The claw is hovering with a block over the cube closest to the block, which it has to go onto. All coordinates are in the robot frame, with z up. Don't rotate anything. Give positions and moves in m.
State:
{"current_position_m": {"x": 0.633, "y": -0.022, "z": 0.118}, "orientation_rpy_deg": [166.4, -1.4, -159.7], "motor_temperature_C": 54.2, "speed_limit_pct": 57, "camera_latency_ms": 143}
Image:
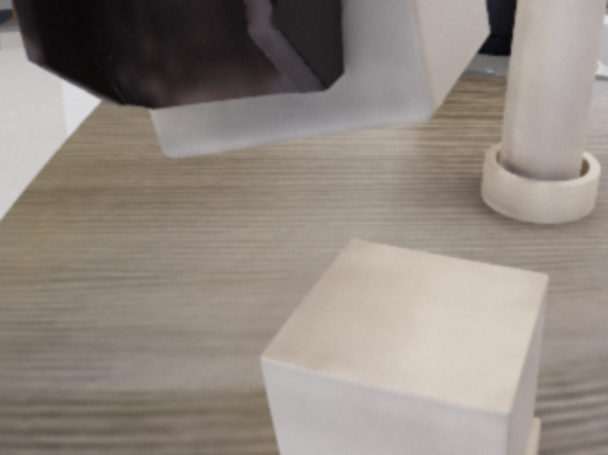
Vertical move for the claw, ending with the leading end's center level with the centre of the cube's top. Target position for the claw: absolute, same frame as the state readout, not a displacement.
{"x": 0.633, "y": -0.022, "z": 0.091}
